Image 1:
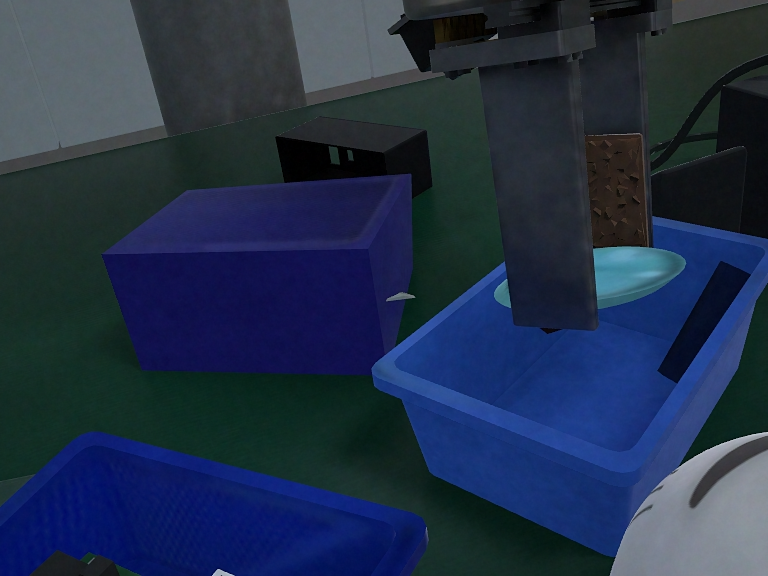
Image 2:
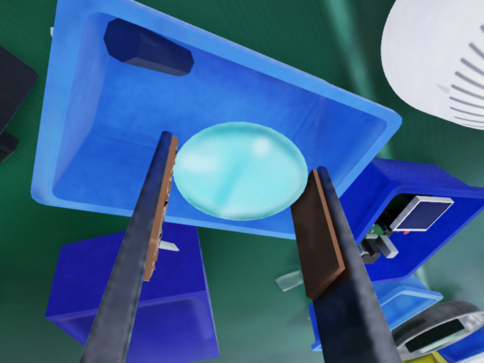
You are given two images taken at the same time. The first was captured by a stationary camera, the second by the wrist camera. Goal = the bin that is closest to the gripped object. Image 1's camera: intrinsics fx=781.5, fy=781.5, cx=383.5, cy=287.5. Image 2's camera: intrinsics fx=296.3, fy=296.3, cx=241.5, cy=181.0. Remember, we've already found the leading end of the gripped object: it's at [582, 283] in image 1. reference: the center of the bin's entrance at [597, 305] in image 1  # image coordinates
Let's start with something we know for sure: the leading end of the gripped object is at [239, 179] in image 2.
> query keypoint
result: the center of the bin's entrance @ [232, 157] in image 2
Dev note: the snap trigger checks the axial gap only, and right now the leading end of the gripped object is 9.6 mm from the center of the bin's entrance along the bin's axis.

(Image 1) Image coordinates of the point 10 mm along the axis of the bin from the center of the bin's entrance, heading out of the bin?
[597, 280]

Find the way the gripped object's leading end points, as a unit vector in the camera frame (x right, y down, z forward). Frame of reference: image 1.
[0.18, 0.94, 0.29]

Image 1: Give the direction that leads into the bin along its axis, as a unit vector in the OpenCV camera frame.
[0.13, 0.86, 0.49]

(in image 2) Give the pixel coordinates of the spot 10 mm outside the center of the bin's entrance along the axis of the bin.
[237, 171]

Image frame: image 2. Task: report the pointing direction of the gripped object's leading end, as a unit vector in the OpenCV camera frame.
[-0.04, -0.74, 0.67]

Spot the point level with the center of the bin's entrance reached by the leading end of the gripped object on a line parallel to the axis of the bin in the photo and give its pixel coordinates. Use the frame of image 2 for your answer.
[235, 166]

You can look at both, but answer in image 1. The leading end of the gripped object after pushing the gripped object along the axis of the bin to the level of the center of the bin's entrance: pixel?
[582, 306]

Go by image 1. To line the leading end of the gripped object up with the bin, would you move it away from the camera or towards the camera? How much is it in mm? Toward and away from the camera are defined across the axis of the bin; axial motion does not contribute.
away, 1.2 mm

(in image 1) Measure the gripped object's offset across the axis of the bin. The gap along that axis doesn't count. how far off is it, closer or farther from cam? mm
closer, 1.2 mm

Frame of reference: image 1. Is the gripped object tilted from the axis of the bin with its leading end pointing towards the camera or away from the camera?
towards

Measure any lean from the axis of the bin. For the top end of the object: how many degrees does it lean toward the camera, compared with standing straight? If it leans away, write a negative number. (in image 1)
-10.8°

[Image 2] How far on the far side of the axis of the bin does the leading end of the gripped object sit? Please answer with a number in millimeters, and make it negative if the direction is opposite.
5.2

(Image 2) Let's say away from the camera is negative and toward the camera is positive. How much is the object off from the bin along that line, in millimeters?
-5.2 mm
